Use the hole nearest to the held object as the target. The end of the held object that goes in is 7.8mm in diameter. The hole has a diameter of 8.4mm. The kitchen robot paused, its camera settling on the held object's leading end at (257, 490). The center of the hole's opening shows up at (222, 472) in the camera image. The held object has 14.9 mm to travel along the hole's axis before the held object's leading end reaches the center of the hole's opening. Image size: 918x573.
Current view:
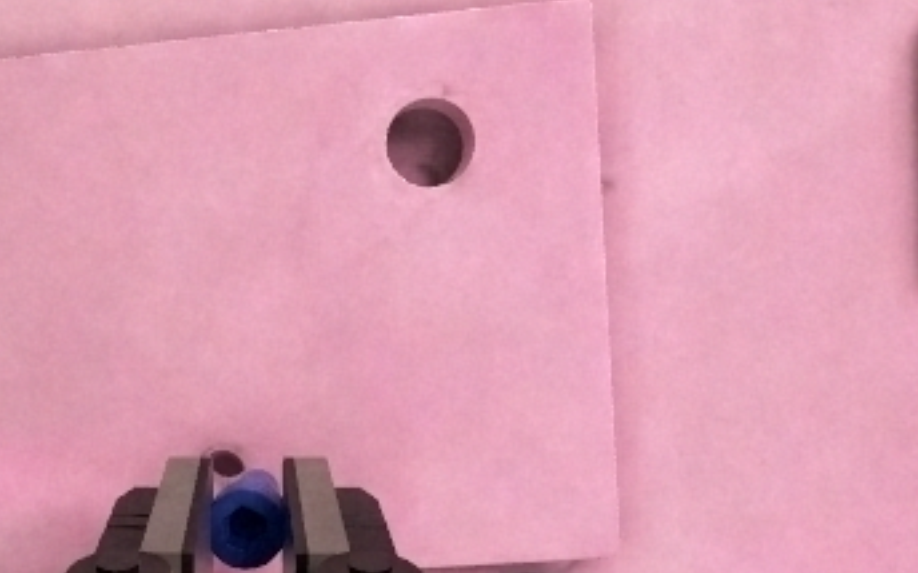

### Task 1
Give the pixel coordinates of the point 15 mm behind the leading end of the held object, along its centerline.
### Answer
(251, 511)
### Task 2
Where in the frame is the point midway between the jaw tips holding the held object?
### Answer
(247, 533)
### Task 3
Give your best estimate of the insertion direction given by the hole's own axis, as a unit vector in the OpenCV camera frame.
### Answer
[0.08, -0.10, 0.99]
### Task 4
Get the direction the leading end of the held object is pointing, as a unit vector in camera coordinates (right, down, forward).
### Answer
[0.09, -0.05, 0.99]
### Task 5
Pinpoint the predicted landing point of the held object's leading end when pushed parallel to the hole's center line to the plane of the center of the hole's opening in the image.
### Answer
(262, 469)
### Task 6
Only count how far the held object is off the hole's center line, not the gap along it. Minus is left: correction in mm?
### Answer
-7.2 mm
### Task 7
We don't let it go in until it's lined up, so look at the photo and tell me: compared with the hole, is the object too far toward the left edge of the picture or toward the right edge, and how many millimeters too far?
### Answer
Toward the right edge, 7.2 mm
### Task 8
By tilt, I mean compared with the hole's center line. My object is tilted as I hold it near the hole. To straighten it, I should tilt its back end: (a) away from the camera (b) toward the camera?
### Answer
a
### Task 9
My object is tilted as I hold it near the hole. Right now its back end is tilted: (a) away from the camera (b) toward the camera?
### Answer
b
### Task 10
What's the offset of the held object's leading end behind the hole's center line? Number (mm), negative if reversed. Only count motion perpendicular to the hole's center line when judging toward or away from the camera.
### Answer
-3.0
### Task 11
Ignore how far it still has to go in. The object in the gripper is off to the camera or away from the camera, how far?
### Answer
To the camera, 3.0 mm.
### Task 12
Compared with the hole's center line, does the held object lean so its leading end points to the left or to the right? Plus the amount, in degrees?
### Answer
1 degree right
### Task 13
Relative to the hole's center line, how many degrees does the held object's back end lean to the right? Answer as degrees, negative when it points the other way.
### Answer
-1
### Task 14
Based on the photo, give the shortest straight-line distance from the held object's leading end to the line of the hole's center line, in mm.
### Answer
7.8
